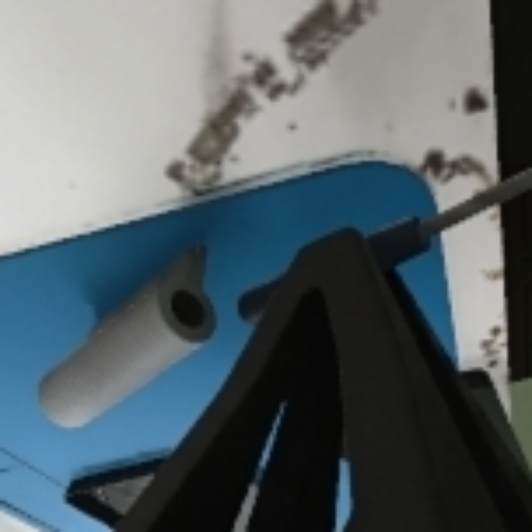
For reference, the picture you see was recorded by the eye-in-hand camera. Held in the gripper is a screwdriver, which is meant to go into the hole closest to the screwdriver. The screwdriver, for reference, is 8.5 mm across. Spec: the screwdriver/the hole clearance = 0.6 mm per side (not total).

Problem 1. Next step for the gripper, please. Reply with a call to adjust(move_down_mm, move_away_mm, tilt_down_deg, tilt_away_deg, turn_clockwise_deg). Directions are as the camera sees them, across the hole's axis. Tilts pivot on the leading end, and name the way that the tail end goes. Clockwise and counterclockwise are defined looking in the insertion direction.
adjust(-8.1, -6.6, -8, 5, 0)

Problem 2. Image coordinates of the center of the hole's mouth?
(188, 308)

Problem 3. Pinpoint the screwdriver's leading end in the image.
(247, 310)

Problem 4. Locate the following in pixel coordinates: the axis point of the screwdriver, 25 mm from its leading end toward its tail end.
(333, 272)

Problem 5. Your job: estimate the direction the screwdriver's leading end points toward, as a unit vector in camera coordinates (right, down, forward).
[-0.79, 0.40, 0.46]

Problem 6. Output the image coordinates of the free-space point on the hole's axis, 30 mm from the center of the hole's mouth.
(282, 239)

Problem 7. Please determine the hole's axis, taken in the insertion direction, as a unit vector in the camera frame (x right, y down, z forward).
[-0.75, 0.54, 0.38]

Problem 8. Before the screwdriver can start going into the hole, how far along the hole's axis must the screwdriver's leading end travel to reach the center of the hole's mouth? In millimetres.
8.3 mm

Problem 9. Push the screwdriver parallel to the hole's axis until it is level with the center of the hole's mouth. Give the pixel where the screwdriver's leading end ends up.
(223, 326)

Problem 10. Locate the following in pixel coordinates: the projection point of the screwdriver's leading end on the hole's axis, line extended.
(212, 291)

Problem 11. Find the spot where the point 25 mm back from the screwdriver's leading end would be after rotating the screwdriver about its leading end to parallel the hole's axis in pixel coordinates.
(328, 255)
